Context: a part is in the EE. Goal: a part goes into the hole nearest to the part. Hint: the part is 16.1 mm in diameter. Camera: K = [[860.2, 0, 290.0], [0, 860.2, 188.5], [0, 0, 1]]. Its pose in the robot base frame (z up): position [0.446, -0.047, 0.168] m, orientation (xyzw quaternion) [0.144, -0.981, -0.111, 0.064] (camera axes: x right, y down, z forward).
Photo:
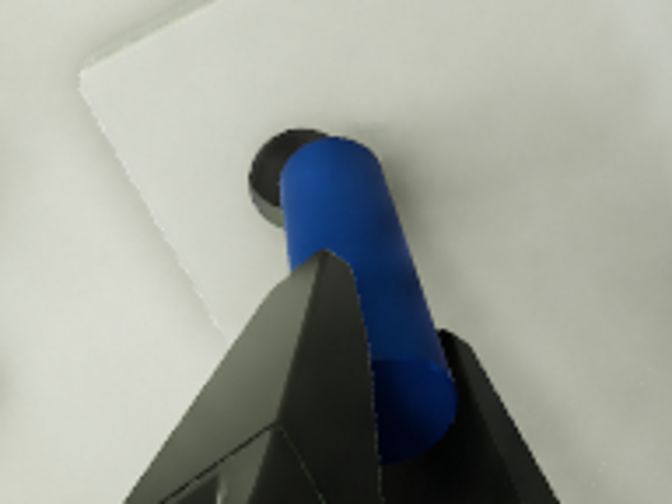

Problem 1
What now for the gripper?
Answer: Swing the part's tail end 16° toward the top of the picture, pivoting on its leading end. Shift the part 4.1 mm left and 0.8 mm toward the bottom of the picture. Then push it straight in.
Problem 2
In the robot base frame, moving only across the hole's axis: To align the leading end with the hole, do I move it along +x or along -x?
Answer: +x
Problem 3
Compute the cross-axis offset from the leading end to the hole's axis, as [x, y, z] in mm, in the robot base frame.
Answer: [3.6, 2.0, 0.0]
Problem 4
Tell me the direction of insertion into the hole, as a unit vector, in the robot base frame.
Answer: [0.00, 0.00, -1.00]
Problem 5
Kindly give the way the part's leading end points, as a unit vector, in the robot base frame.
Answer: [0.06, -0.28, -0.96]
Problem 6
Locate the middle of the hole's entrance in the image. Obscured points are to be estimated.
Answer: x=302, y=181
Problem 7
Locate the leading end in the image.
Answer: x=331, y=182
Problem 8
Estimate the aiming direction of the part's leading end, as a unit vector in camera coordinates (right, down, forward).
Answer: [-0.07, -0.50, 0.86]
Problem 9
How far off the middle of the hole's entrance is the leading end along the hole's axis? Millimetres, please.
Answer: Unclear when looking along the axis: roughly 0 to 7 mm. A look from the side would help.
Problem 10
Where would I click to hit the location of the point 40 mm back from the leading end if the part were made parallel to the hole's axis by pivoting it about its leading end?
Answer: x=382, y=265
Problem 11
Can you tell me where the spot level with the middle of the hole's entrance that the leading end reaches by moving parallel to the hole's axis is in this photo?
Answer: x=327, y=175
